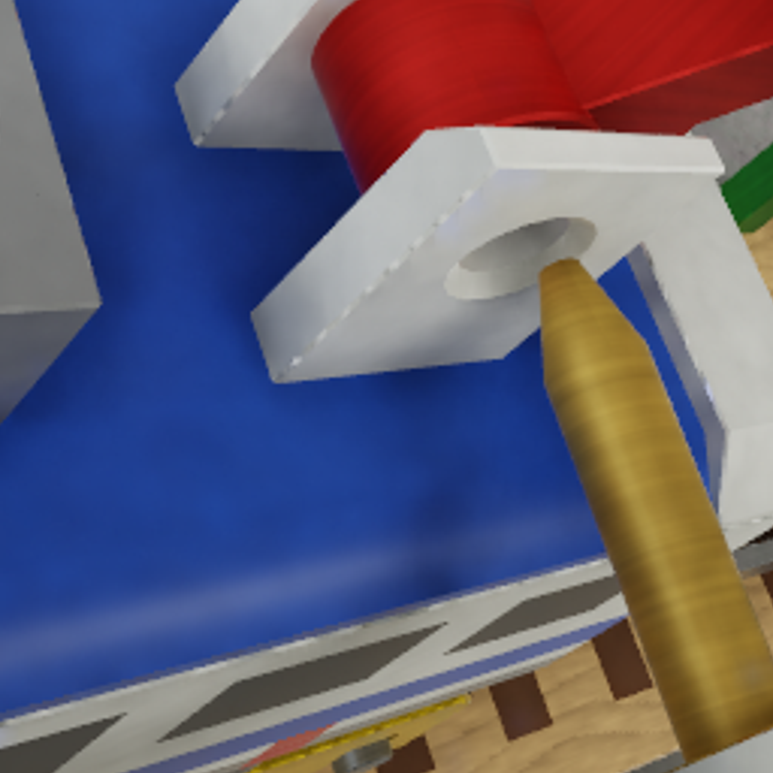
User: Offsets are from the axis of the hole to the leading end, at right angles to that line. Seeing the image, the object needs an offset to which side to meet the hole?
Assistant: The left

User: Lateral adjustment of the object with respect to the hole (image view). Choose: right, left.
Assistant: Left

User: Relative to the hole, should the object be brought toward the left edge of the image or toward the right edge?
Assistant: It should be brought toward the left edge.

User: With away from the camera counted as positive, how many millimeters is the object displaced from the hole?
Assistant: 4.2 mm

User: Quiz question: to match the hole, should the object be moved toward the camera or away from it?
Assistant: Toward it

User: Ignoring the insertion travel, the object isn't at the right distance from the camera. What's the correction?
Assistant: Bring it closer to the camera.
